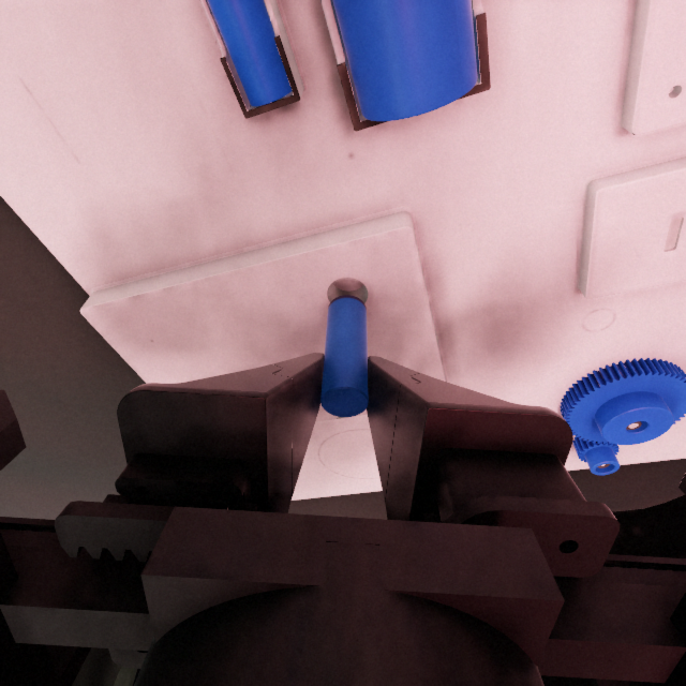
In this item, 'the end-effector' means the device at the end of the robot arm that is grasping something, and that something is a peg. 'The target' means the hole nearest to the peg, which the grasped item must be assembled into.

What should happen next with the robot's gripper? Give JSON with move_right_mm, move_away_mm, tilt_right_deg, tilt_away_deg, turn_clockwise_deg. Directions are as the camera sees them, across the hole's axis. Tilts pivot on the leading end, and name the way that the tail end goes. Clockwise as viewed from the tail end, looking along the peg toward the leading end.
{"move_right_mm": -0.2, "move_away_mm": -4.8, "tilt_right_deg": -1, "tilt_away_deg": 0, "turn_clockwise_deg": 0}
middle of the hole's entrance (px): (347, 294)
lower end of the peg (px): (347, 309)
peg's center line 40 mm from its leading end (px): (345, 382)
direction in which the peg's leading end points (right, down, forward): [0.02, -0.69, 0.73]
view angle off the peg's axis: 39.0 degrees

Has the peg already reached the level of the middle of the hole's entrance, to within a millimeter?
no
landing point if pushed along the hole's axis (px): (347, 303)
